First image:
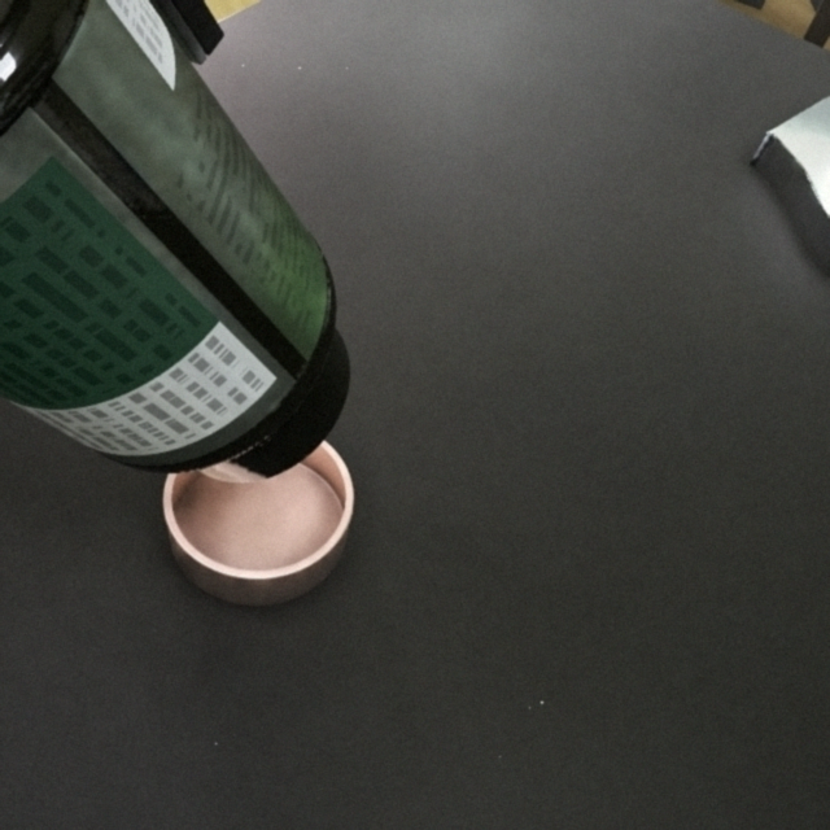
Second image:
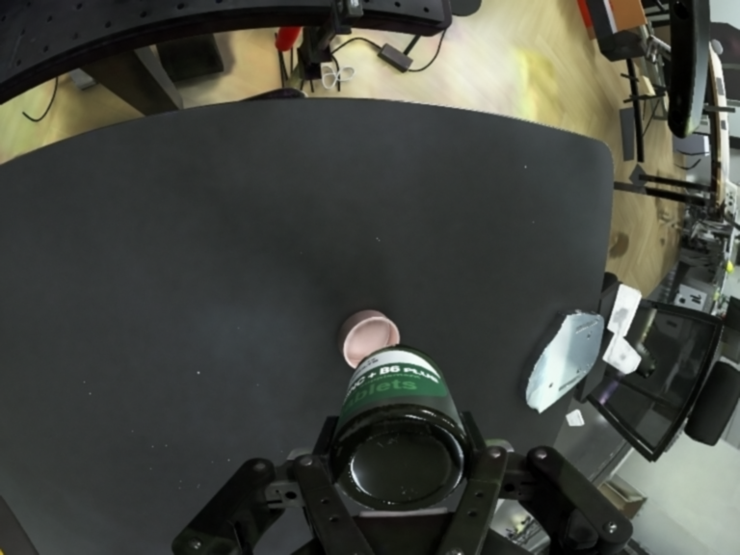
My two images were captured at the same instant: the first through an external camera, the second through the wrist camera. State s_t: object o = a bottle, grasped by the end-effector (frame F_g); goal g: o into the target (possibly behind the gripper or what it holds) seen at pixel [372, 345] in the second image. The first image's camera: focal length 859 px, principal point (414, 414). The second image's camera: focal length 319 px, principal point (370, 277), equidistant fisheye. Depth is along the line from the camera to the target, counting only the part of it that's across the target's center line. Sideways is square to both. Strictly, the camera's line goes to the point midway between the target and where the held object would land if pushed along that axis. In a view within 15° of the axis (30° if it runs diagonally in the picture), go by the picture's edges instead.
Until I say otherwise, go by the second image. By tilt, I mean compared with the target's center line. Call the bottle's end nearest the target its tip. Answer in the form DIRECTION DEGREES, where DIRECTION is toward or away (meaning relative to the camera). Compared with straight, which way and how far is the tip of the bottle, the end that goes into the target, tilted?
away 25
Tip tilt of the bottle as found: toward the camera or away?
As found, the tip is tilted 25° away from the camera.
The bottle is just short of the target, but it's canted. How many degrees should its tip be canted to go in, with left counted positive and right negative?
+14°
